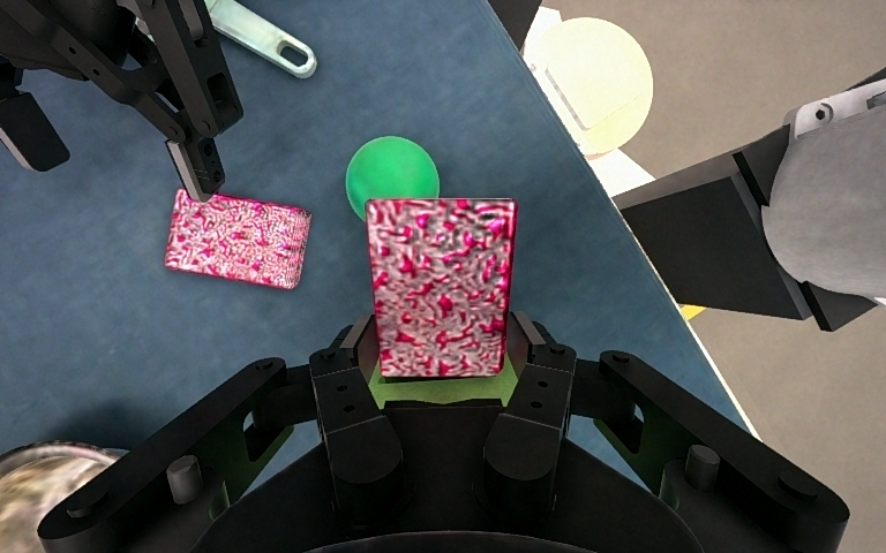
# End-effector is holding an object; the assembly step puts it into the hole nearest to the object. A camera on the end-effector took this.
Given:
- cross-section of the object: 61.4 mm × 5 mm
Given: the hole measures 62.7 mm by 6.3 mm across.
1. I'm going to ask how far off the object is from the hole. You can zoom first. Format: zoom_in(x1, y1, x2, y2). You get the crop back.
zoom_in(270, 170, 610, 510)
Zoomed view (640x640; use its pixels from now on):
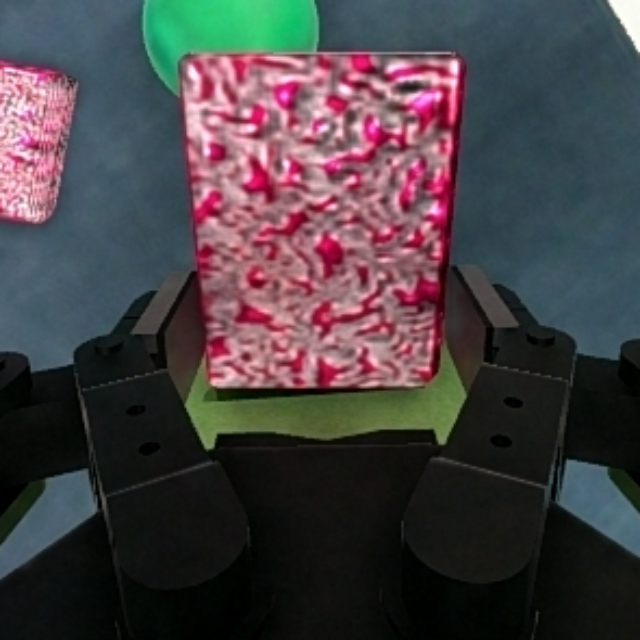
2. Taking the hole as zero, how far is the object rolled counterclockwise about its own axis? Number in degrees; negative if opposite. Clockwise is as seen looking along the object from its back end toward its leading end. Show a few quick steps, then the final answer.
Across its leading end, its midline runs from (216, 386) to (434, 384)
Matched to the hole, that would run from (215, 390) to (432, 380)
So it's rolled about 3° clockwise
Answer: -3
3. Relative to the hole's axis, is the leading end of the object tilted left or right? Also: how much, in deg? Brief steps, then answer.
Leading end at (325, 385)
50 mm back along its center line: (324, 218)
If it were straight, that would be at (321, 226)
The difference has a component of 4.0 px right
At about 4.32 px/mm, that's 4.0 / 4.32 = 0.9 mm
Its back end leans asin(0.9 / 50) = 1° that way, so its leading end points left
Answer: Left, 1 degree
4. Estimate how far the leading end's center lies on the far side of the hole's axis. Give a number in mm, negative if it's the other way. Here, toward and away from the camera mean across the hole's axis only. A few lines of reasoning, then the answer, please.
Leading end at (325, 385), hole at (318, 386)
Gap along the axis ≈ 2.5 mm
Pushed straight in, it lands at (325, 392)
Its miss has a component of 6.4 px closer to the camera
Scale that way ≈ 2.77 px/mm
Offset = 6.4 / 2.77 = 2.3 mm
Answer: -2.3
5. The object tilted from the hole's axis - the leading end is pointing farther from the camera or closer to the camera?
Closer
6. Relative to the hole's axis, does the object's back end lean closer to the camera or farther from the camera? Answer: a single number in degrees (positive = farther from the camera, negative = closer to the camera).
4
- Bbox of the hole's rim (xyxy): [202, 370, 429, 402]
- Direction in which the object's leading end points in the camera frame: [0.00, 0.91, 0.42]
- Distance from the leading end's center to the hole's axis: 2.9 mm
